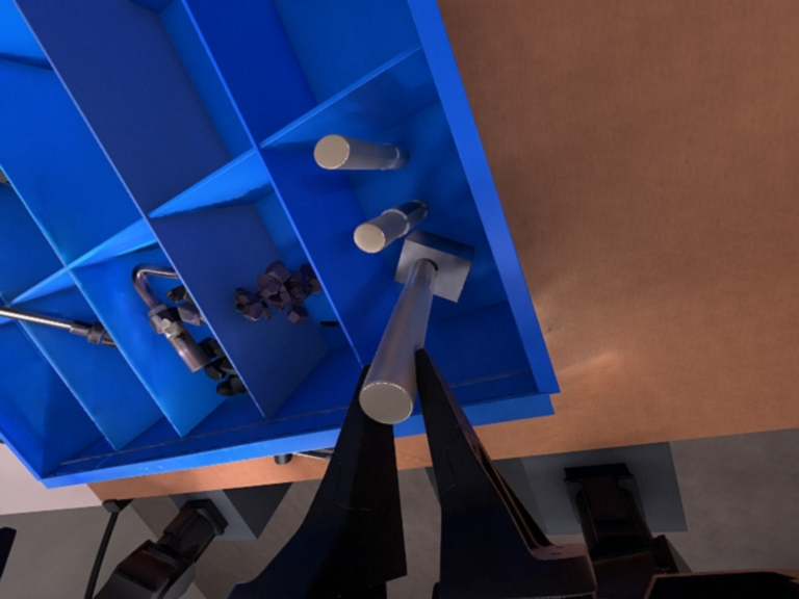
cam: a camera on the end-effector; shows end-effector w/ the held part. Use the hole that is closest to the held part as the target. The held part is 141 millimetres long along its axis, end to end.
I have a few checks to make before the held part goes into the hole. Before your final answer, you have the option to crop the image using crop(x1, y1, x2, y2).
crop(360, 220, 470, 330)
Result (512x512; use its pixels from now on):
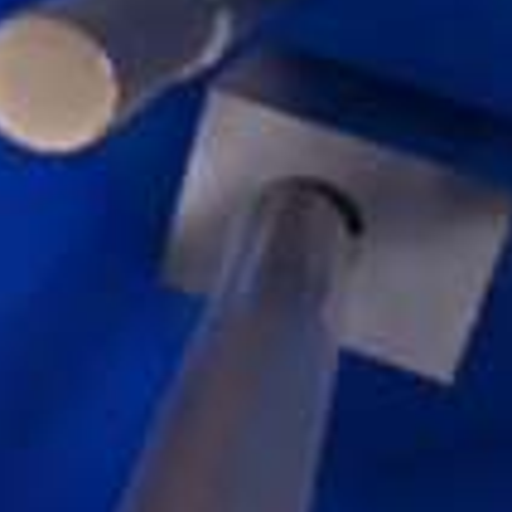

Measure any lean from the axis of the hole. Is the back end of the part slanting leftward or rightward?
It slants rightward.

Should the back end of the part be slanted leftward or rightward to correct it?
It should be slanted leftward.

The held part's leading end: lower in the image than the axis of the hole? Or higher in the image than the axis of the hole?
higher

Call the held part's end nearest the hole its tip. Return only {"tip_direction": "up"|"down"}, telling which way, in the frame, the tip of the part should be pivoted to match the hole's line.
{"tip_direction": "down"}

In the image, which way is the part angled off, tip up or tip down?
Tip up

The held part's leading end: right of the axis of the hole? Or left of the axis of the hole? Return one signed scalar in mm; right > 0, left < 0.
0.5

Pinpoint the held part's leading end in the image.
(292, 236)

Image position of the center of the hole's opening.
(305, 233)

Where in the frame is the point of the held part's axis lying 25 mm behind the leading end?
(276, 292)

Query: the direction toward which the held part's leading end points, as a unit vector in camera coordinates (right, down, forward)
[0.15, -0.40, 0.91]

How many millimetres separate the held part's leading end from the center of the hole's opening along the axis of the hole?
15.8 mm

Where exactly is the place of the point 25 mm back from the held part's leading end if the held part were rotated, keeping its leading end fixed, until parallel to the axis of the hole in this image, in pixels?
(260, 286)

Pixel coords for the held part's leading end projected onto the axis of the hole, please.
(288, 262)

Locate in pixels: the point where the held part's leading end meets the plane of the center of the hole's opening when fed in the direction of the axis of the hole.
(309, 208)

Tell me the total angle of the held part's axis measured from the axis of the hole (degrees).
6
